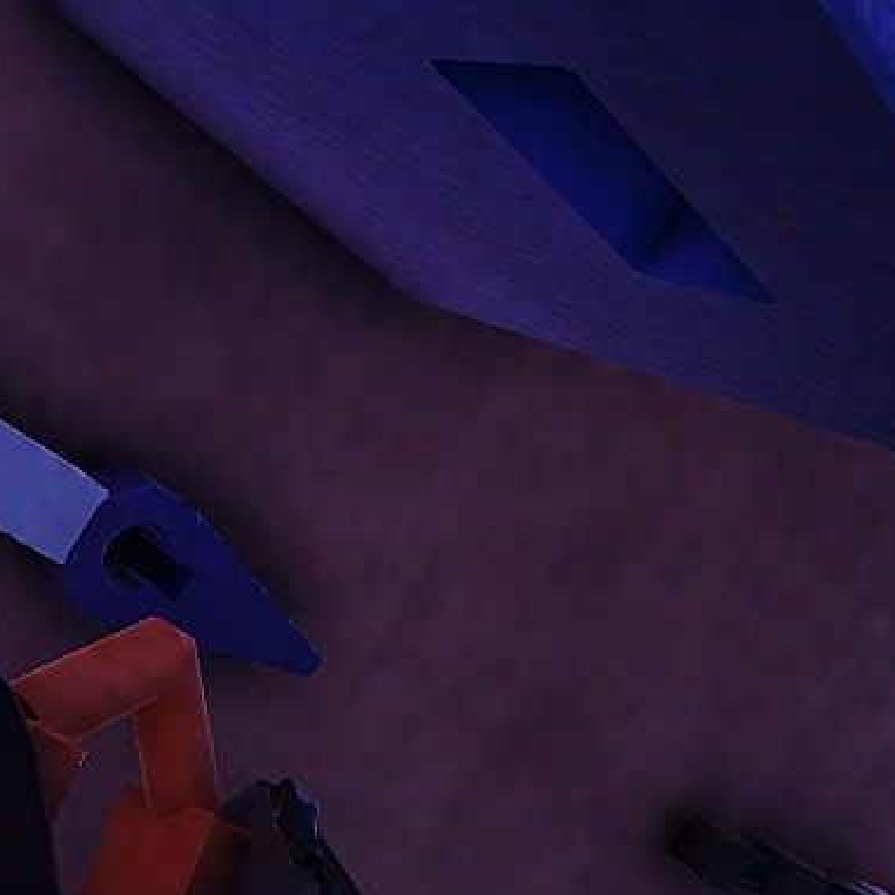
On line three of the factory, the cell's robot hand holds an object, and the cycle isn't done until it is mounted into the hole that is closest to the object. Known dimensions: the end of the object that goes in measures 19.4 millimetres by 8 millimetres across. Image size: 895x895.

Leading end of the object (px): (171, 626)
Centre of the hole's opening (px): (608, 185)
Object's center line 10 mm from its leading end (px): (101, 785)
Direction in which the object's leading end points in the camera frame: [0.39, -0.89, 0.24]
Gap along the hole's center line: 34.4 mm
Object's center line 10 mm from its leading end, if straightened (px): (84, 769)
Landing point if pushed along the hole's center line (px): (486, 111)
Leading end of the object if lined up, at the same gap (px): (290, 698)
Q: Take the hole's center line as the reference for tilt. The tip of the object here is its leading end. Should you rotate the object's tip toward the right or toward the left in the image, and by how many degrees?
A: Toward the right, 8.2°
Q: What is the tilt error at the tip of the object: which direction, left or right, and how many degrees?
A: Left, 8.2°
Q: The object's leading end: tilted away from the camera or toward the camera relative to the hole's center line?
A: Away
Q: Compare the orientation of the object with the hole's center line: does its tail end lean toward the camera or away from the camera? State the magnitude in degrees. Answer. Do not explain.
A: Toward, 17.6°
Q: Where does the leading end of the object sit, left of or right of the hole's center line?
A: Left
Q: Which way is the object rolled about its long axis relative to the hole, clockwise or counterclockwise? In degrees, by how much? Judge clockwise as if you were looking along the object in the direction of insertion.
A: Clockwise, 6.2°
